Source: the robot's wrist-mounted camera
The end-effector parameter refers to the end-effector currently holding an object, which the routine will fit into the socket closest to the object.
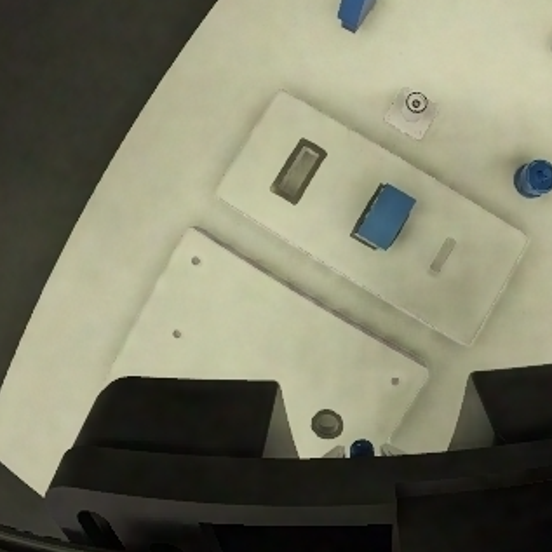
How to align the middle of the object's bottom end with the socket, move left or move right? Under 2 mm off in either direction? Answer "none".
Left
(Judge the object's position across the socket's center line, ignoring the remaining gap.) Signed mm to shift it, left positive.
12.8 mm
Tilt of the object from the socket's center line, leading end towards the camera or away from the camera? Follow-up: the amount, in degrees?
Can't tell exactly from this view: probably between 9 degrees towards and 21 degrees away. I'd look again from closer, or from another side.
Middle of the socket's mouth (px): (327, 424)
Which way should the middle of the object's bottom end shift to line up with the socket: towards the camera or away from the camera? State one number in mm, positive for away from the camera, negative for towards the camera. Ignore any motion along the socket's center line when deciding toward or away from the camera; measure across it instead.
-0.7
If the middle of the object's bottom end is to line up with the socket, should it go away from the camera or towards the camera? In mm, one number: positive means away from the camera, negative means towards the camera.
-0.7
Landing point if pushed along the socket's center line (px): (360, 427)
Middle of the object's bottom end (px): (361, 448)
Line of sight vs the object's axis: 26 degrees
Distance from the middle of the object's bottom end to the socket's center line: 12.8 mm
